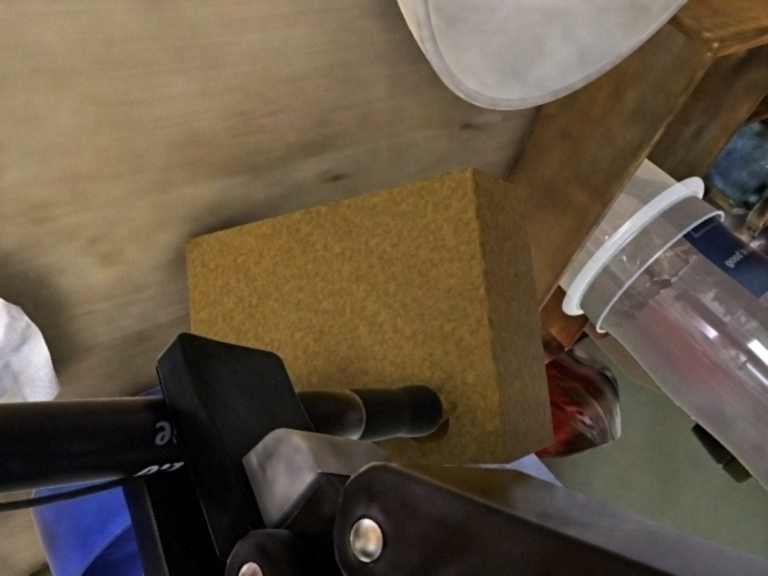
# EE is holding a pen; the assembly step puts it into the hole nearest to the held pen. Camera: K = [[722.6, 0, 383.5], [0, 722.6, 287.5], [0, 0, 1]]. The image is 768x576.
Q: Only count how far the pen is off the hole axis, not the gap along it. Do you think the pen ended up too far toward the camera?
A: Yes
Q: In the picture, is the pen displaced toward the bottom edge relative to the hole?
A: No
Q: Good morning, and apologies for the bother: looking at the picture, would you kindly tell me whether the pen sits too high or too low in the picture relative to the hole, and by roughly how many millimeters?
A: Too high, by 1.5 mm
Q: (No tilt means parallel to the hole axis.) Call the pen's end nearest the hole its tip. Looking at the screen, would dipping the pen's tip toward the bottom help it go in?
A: No
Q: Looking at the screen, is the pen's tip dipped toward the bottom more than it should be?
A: Yes
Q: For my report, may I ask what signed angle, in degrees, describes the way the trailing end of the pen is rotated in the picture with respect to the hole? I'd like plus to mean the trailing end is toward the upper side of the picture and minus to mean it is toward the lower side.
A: +4°
